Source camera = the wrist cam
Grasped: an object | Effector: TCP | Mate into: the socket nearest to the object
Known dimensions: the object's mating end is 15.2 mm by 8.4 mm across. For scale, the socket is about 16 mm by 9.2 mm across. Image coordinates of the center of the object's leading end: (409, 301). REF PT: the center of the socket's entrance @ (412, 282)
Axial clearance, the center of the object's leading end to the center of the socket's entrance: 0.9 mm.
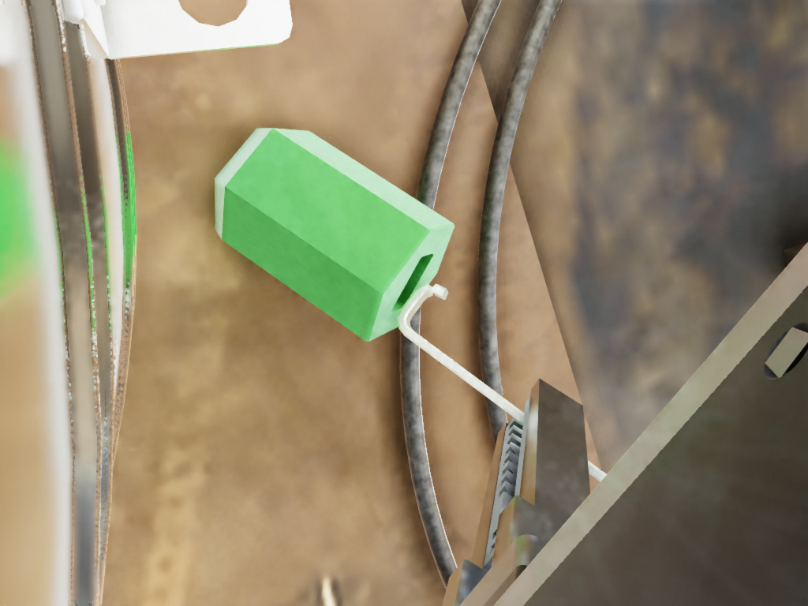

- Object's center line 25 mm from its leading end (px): (491, 361)
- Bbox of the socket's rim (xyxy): [389, 252, 434, 313]
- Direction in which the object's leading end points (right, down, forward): [-0.79, -0.58, 0.18]
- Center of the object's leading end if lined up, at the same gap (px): (415, 284)
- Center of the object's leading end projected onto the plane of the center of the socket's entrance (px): (406, 299)
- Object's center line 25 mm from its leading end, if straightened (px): (493, 358)

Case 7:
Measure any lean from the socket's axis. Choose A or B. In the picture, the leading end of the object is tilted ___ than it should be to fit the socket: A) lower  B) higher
B

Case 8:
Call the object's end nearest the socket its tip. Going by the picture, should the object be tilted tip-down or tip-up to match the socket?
tip-down

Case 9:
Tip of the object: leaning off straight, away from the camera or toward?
Toward

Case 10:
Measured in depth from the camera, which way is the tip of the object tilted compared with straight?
Toward the camera

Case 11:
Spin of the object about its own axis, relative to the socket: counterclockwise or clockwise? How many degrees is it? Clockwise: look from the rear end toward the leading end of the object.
21 degrees clockwise

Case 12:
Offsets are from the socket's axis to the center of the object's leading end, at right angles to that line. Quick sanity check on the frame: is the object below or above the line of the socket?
Below

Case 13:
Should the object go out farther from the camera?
No

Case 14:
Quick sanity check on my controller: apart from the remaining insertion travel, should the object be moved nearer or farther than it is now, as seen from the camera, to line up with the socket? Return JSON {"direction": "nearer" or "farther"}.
{"direction": "nearer"}

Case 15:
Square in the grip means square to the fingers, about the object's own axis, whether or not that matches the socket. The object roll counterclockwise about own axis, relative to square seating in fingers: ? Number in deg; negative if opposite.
-24
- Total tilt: 3 degrees
